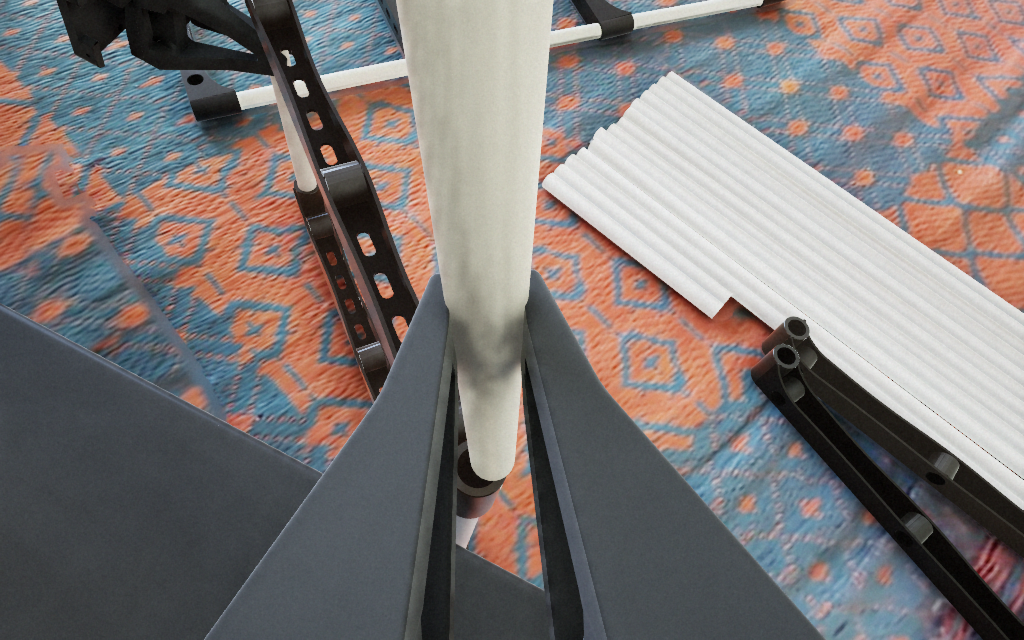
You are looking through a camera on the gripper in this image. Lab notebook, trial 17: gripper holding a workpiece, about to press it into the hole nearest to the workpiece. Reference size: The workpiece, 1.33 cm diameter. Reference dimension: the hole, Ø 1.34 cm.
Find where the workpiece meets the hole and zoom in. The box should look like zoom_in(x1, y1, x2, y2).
zoom_in(430, 390, 560, 520)
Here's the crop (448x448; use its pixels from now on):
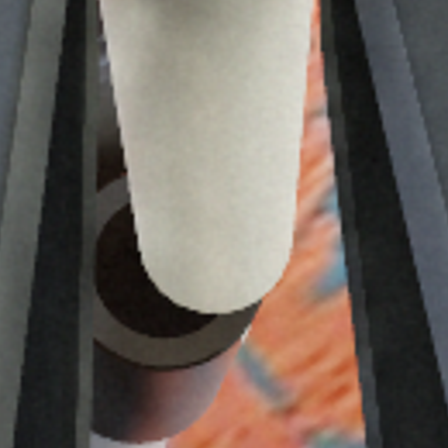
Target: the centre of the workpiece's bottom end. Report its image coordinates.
x=215, y=236
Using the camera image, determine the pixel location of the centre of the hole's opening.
x=164, y=265
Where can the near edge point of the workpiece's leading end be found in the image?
x=193, y=310
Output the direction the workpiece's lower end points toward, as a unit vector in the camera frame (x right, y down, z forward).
[-0.02, 0.45, 0.89]
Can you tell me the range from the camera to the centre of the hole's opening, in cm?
21.4 cm
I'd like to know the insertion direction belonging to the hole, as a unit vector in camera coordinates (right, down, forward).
[-0.12, 0.47, 0.87]
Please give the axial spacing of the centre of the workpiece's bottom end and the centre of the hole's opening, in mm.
16
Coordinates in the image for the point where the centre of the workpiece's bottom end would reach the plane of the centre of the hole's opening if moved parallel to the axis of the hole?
x=199, y=283
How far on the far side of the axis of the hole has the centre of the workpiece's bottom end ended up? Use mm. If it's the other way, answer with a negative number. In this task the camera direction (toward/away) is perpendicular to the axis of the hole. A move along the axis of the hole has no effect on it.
-1
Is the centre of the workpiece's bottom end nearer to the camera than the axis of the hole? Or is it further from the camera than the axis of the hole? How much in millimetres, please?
1 mm nearer
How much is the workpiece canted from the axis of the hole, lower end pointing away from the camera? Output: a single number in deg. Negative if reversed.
3
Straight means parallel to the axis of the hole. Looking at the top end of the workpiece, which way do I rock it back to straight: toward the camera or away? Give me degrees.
Away from the camera, 3°
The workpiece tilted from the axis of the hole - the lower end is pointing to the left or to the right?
right
